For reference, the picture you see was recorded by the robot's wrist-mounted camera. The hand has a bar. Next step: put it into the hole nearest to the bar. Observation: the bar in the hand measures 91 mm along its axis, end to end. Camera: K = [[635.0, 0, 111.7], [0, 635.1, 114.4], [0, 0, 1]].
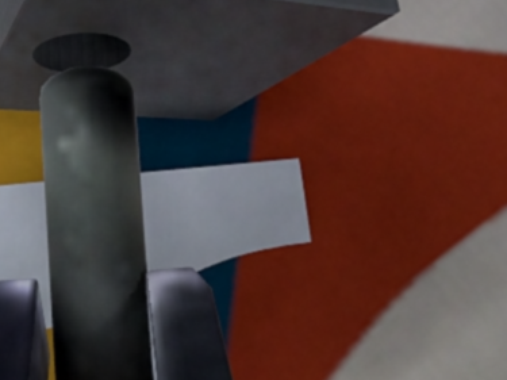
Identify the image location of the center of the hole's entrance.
(81, 54)

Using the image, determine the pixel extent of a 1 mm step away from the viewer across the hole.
2.3

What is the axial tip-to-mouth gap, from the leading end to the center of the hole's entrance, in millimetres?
3

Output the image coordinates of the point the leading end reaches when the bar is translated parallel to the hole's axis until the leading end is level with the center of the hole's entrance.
(84, 49)

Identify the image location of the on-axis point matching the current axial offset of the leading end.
(82, 71)

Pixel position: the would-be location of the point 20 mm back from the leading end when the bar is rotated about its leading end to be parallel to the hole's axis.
(91, 187)

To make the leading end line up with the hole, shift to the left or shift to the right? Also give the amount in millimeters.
0 mm

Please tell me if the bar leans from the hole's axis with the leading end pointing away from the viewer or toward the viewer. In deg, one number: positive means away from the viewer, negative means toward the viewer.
-11

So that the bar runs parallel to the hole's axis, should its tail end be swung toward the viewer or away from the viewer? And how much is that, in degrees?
11° toward

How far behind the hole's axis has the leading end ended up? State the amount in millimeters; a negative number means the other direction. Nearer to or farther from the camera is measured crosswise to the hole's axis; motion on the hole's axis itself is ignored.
-2

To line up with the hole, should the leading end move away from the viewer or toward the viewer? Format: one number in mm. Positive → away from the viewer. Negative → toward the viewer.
2

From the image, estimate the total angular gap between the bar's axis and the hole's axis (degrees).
11
